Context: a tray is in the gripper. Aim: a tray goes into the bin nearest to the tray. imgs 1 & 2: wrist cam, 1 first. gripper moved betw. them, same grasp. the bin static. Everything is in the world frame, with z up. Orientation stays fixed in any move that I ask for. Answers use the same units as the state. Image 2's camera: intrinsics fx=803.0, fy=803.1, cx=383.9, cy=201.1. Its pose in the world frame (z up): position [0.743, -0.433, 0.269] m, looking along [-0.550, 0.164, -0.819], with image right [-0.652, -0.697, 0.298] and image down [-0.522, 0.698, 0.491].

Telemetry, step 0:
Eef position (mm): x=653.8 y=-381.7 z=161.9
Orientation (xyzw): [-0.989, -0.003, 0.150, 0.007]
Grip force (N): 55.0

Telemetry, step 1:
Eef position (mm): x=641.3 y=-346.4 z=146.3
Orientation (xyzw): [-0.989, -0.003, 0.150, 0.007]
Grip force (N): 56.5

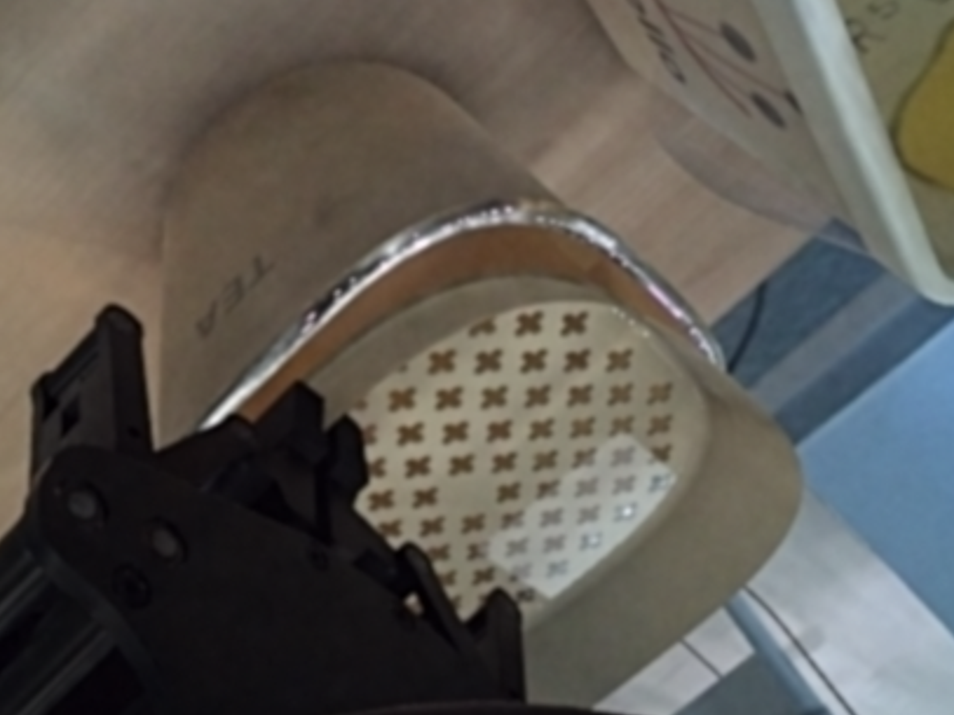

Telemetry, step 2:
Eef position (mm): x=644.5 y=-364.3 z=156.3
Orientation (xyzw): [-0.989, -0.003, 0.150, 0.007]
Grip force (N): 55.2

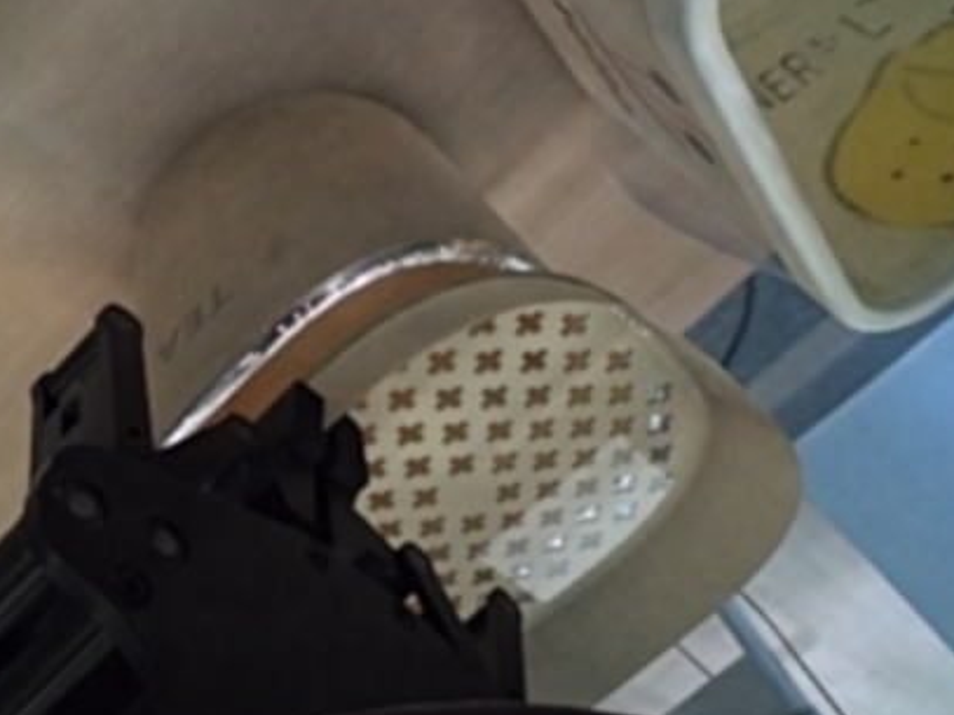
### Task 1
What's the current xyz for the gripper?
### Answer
x=644.5 y=-364.3 z=156.3
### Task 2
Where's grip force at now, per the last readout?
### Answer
55.2 N
